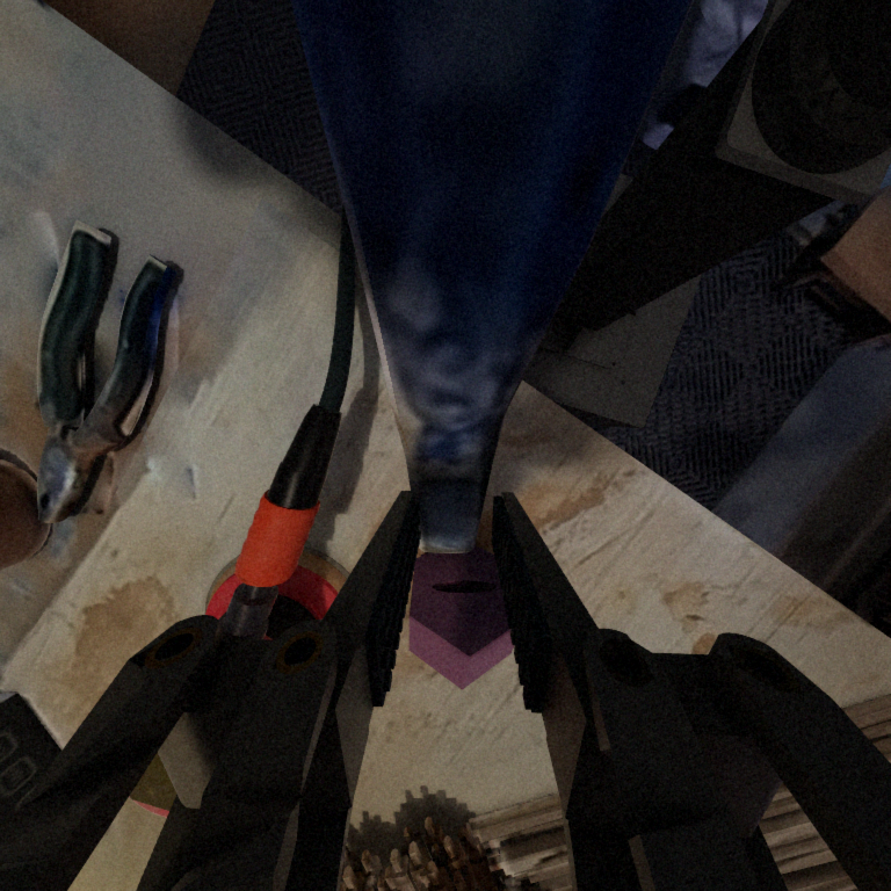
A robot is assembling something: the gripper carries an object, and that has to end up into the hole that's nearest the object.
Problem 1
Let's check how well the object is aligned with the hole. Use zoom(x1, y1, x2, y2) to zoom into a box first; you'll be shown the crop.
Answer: zoom(310, 360, 580, 630)
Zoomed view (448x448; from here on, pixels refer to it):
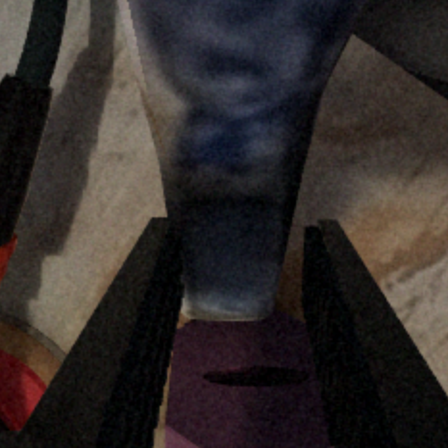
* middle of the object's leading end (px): (226, 319)
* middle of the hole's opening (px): (257, 376)
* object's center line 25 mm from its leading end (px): (229, 287)
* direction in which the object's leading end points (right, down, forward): [-0.04, 0.64, 0.77]
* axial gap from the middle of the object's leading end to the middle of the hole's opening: 0.90 cm
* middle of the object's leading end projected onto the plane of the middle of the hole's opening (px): (224, 337)
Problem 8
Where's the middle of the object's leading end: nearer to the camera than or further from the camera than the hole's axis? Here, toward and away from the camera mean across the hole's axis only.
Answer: further
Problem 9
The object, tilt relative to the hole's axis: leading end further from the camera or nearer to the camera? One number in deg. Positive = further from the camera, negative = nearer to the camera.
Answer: 20
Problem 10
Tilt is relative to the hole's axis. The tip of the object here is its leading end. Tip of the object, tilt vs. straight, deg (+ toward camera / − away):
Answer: -20°
